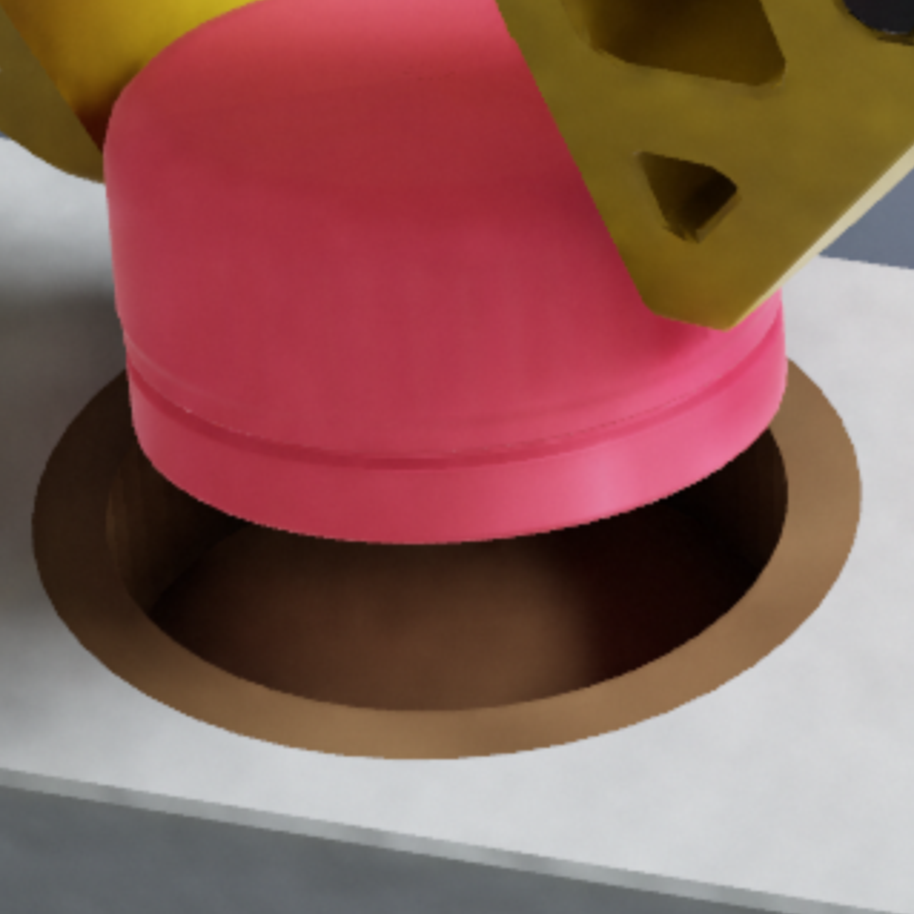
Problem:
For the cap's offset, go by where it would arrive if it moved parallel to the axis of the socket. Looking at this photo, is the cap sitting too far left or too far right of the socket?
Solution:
It's sitting too far right.
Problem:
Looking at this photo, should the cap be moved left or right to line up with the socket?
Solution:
It should be moved left.
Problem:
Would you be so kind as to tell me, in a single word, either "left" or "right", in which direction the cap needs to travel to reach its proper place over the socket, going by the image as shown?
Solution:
left
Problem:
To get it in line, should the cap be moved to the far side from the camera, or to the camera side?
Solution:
To the camera side, 4.3 mm.
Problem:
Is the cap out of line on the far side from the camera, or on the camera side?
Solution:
On the far side from the camera, 4.3 mm.
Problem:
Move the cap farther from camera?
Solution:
No
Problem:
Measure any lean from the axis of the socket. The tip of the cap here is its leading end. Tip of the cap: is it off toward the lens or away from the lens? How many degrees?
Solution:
Toward the lens, 10.1°
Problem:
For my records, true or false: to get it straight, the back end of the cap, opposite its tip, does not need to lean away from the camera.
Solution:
True
